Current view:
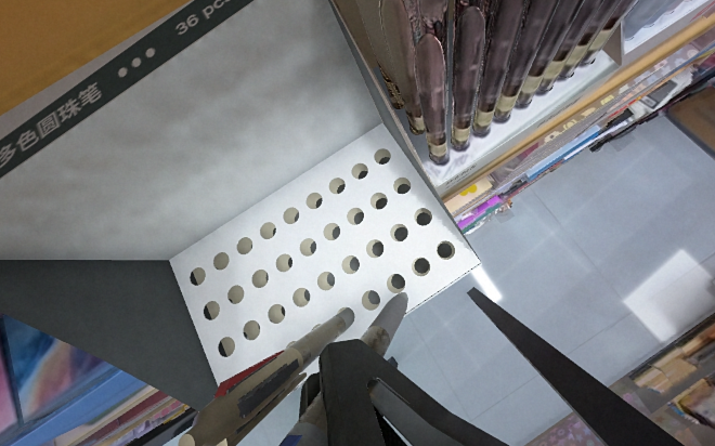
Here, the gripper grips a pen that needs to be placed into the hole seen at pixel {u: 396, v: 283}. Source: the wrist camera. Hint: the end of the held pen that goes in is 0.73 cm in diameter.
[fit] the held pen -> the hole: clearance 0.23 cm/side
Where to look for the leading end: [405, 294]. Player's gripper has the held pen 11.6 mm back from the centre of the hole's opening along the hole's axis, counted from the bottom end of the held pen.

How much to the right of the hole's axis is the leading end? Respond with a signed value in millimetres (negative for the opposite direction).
7
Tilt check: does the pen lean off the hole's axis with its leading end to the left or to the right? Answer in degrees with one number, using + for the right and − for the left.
8.0
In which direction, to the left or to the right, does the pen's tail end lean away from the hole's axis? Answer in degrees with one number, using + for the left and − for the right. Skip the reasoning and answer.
8.0
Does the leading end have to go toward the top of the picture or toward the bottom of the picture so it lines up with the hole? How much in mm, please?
5 mm up
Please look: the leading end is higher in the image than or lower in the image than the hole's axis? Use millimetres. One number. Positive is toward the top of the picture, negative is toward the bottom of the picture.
-5
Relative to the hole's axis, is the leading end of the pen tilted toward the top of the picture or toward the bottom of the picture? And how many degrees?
12.3° up
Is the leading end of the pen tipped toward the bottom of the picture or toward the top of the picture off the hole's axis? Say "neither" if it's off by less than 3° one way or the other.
Up
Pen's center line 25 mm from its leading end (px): [393, 312]
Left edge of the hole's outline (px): [386, 283]
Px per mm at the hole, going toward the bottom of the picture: 1.7
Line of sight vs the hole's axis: 9.0°
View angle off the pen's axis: 24.1°
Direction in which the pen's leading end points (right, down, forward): [0.24, 0.00, 0.97]
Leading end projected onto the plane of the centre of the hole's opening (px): [406, 291]
